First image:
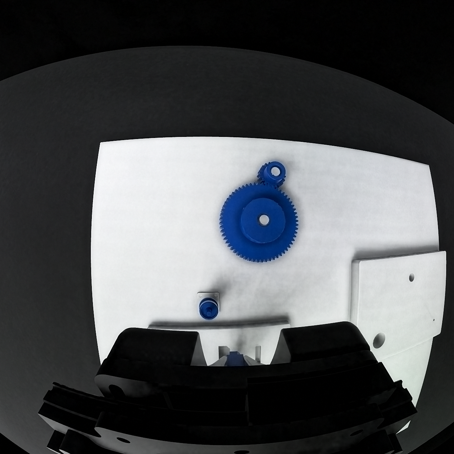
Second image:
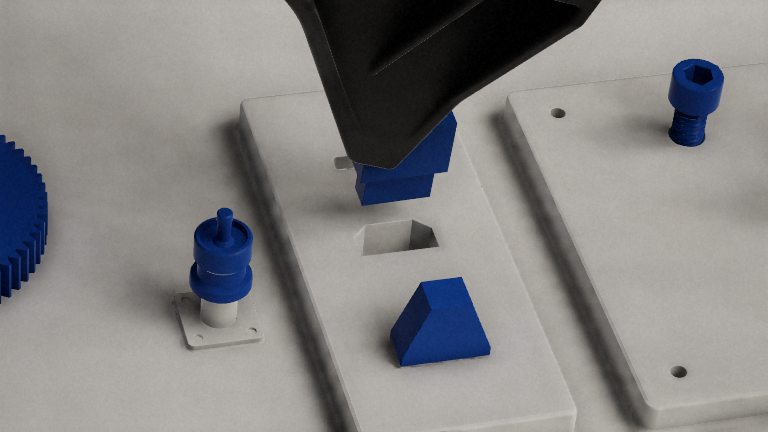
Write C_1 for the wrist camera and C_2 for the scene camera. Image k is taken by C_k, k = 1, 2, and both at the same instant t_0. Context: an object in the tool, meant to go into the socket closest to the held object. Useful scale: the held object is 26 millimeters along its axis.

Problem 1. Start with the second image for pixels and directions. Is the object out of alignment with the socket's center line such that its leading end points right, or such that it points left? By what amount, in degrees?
Left, 3°
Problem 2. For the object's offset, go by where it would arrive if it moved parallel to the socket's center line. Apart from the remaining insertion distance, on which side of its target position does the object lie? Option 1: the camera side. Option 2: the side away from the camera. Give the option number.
2
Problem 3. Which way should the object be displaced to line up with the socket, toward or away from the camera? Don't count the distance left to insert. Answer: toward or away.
toward
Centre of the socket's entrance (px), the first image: (225, 356)
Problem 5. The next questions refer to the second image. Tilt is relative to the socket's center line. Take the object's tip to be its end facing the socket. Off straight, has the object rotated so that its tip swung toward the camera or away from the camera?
Away from the camera
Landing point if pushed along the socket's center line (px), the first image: (233, 356)
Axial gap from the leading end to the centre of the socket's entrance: 8 mm
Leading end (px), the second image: (391, 188)
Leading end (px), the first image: (235, 360)
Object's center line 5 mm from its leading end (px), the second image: (393, 174)
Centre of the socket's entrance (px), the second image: (394, 236)
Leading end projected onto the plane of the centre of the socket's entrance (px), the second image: (388, 215)
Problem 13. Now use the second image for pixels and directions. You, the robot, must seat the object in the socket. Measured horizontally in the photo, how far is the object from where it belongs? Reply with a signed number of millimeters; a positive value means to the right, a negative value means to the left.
-2 mm
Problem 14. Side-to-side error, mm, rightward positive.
-2 mm
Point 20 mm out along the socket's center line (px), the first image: (227, 367)
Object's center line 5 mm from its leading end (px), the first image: (235, 363)
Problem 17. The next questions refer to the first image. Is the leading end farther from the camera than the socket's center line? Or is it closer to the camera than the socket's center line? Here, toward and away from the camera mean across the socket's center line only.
Farther
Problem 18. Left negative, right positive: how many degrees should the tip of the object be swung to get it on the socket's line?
-6°
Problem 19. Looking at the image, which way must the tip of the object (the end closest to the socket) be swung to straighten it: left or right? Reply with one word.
left
